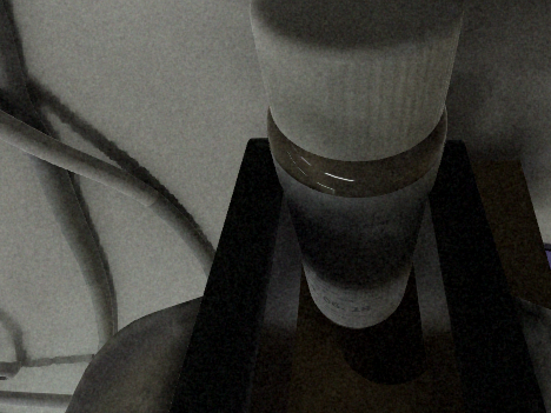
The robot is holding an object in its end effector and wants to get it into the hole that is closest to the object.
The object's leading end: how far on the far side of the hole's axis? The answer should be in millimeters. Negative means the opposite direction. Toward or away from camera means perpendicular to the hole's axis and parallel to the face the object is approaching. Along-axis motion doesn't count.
11
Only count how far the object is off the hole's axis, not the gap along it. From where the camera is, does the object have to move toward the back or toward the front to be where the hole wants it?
front
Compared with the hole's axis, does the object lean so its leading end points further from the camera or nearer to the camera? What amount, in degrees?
16 degrees further
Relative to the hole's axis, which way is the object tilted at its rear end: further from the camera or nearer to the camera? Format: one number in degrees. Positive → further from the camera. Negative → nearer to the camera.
-16
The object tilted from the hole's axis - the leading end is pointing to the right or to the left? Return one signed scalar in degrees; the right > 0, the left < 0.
-8
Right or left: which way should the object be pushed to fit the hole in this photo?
It should be pushed to the right.
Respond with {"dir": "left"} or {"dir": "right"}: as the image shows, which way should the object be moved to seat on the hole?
{"dir": "right"}
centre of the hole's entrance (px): (389, 321)
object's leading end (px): (357, 278)
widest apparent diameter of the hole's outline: 114 px
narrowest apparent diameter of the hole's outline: 108 px
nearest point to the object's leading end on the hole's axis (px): (385, 312)
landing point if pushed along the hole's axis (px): (360, 287)
